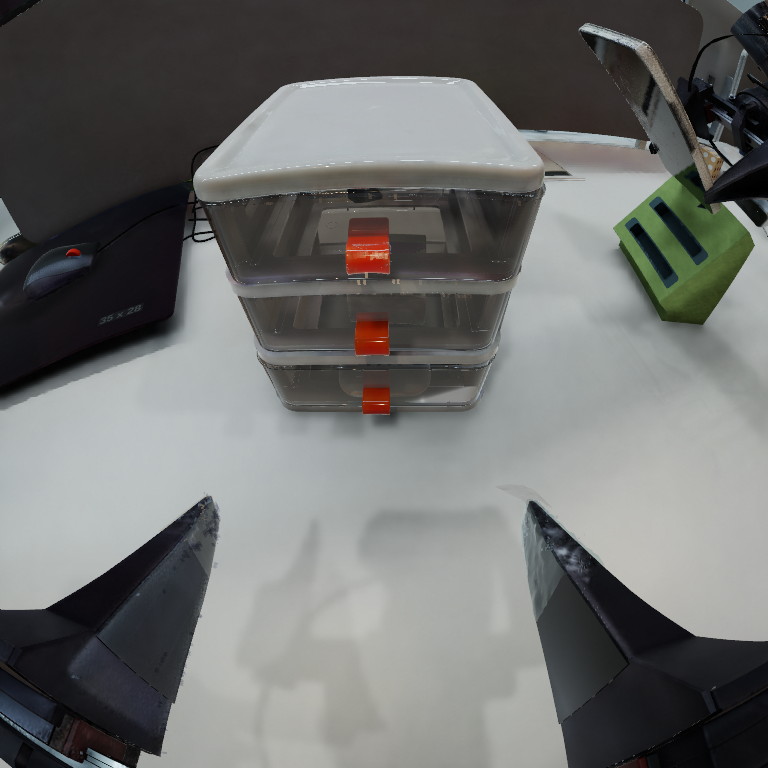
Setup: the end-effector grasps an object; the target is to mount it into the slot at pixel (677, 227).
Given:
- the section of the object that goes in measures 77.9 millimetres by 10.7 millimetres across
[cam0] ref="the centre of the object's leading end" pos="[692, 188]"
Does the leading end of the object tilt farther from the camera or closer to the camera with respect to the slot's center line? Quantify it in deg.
6° farther
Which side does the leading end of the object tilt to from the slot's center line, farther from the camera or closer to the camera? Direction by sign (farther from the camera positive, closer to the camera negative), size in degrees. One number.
6
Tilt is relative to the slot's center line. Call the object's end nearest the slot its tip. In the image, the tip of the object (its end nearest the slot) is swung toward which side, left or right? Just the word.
left
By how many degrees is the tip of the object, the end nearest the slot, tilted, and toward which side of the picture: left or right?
8° to the left
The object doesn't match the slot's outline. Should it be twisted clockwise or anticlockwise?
clockwise
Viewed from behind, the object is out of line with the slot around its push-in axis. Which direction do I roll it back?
Clockwise
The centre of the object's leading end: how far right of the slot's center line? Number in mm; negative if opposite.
35.0
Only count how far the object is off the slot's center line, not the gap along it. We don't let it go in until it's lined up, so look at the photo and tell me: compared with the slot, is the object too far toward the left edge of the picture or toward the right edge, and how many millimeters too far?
Toward the right edge, 35.0 mm
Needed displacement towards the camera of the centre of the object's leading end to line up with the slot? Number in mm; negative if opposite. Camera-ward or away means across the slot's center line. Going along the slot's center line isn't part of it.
6.9
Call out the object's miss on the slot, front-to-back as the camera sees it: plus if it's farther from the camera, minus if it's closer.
+6.9 mm
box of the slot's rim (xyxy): [653, 201, 703, 257]
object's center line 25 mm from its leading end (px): [685, 170]
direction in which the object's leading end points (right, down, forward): [0.79, 0.27, 0.55]
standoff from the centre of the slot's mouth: 21.8 mm
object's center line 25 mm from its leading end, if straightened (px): [681, 170]
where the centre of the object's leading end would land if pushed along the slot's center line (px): [702, 203]
